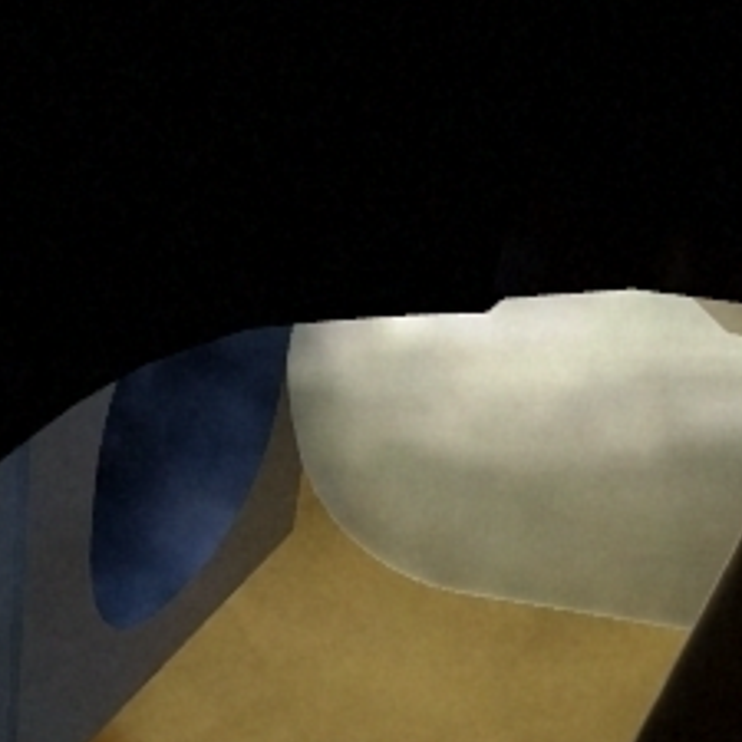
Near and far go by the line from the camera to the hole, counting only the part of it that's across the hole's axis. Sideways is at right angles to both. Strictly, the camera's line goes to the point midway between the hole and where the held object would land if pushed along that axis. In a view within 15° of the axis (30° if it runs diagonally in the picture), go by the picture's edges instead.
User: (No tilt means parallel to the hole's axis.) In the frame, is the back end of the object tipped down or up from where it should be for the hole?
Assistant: up
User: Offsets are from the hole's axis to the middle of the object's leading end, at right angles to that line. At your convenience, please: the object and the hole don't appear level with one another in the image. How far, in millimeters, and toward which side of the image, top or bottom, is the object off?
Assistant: Toward the top, 6 mm
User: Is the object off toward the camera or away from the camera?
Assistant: away from the camera
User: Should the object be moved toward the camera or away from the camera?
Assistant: toward the camera
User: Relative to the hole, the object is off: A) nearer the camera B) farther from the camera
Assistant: B
